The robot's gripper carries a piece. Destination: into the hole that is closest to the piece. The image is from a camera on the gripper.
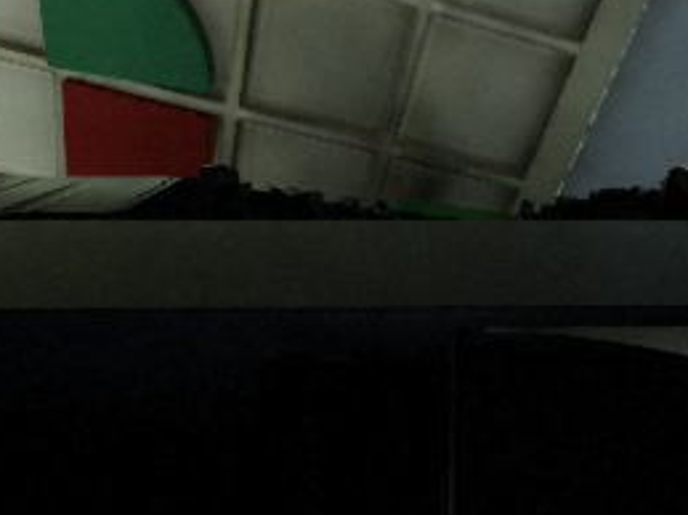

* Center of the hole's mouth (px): (438, 227)
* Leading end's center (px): (455, 262)
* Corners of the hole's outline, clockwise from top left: (390, 156), (520, 190), (479, 288), (360, 262)
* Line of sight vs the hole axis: 35°
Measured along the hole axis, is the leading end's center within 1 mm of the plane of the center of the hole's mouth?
No
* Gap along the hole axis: 13 mm
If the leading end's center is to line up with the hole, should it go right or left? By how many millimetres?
4 mm left
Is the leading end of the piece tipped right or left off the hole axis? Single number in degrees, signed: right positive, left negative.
0
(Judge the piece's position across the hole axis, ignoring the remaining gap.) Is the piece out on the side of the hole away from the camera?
No
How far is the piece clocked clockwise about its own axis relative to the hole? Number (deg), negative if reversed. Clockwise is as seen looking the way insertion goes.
-6
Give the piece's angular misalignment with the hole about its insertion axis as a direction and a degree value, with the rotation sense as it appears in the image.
anticlockwise 6 deg
